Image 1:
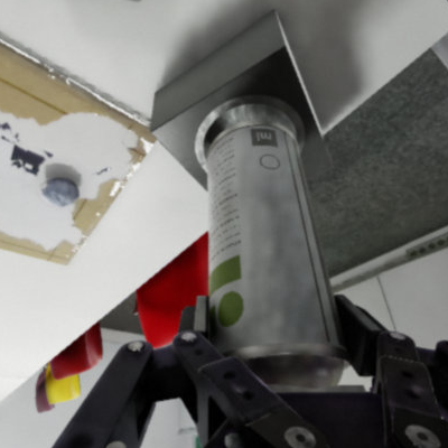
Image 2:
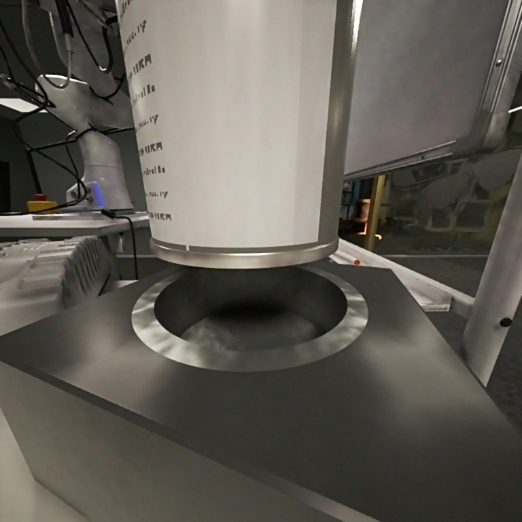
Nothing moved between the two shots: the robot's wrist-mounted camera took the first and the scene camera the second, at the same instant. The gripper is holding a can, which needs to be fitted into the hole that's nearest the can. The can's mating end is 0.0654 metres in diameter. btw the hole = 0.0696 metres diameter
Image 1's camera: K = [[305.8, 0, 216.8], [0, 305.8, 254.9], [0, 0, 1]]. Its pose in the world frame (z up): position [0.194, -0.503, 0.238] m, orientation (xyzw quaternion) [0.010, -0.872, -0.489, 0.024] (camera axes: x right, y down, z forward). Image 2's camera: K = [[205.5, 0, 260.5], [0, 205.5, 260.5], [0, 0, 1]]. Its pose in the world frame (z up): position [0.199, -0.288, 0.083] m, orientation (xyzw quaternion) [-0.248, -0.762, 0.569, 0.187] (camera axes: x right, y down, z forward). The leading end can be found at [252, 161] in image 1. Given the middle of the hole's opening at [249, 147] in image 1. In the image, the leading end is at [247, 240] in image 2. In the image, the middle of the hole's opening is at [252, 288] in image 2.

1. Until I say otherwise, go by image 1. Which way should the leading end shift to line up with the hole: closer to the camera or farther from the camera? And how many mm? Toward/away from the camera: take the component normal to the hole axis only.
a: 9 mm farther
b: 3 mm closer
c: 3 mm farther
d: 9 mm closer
c
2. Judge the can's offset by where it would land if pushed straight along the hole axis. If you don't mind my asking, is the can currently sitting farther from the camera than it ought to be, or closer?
closer
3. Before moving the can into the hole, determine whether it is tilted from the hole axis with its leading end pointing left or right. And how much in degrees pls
0°
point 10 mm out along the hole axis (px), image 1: [250, 156]
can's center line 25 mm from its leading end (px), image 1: [255, 186]
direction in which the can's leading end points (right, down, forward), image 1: [-0.02, -0.85, 0.52]
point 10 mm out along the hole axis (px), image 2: [252, 264]
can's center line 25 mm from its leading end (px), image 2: [245, 169]
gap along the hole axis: 19 mm
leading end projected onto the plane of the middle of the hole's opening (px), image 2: [247, 286]
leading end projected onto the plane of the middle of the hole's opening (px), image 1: [250, 143]
